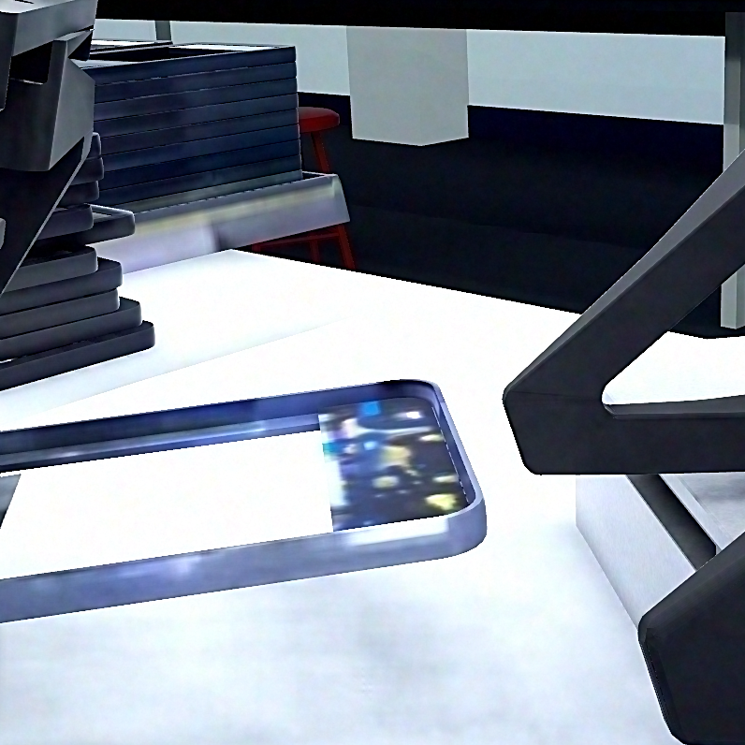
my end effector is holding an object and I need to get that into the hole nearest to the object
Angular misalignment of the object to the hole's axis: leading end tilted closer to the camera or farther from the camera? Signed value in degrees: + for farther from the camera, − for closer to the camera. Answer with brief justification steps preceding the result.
If it were straight, the object would be seen about 82° from end-on
It's seen about 85° from end-on
Its rear end leans 85 - 82 = 3° farther from the camera, so its leading end points closer to the camera
Answer: -3
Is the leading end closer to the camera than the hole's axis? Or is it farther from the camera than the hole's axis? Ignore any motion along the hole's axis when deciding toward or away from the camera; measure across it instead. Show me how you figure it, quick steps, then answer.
Leading end at (462, 450), hole at (646, 480)
Gap along the axis ≈ 32.3 mm
Pushed straight in, it lands at (629, 435)
Its miss has a component of 11.6 px farther from the camera
Scale that way ≈ 1.37 px/mm
Offset = 11.6 / 1.37 = 8.5 mm
Answer: Farther
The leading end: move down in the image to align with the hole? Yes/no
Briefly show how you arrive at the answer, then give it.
Leading end at (462, 450), hole at (646, 480)
Gap along the axis ≈ 32.3 mm
Pushed straight in, it lands at (629, 435)
Its miss has a component of 46.5 px up in the image
Scale that way ≈ 5.37 px/mm
Offset = 46.5 / 5.37 = 8.7 mm
Answer: Yes
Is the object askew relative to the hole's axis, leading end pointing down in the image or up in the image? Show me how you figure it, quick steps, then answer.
Leading end at (462, 450)
50 mm back along its center line: (192, 488)
If it were straight, that would be at (190, 475)
The difference has a component of 13.1 px down in the image
At about 5.51 px/mm, that's 13.1 / 5.51 = 2.4 mm
Its rear end leans asin(2.4 / 50) = 3° that way, so its leading end points up in the image
Answer: Up
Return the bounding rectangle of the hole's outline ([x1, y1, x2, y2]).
[593, 392, 716, 596]
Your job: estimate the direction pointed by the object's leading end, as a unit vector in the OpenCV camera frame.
[0.98, -0.13, 0.12]
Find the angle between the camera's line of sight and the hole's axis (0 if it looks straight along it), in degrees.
75
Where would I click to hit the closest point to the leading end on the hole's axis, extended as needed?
(472, 497)
